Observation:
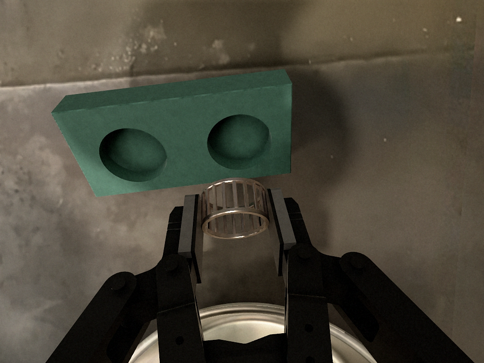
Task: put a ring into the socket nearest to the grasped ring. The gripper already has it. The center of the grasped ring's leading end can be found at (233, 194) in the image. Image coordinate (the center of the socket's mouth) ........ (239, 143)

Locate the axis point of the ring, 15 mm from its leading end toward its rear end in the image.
(235, 220)
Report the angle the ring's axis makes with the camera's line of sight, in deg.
61 degrees
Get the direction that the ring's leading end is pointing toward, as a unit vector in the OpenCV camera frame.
[-0.08, -0.85, 0.52]
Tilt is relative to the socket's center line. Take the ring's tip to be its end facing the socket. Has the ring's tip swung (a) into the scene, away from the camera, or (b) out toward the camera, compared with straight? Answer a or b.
b
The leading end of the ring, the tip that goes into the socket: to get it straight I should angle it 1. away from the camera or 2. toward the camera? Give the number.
1
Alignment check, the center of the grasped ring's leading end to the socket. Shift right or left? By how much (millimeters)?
Right, 6.8 mm
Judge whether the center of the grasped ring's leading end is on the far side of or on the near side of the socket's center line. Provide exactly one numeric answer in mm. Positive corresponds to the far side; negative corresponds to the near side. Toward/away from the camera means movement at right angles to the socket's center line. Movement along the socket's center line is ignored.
6.9
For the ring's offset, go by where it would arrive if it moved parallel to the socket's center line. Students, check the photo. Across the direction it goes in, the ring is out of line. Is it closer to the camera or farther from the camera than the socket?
Farther
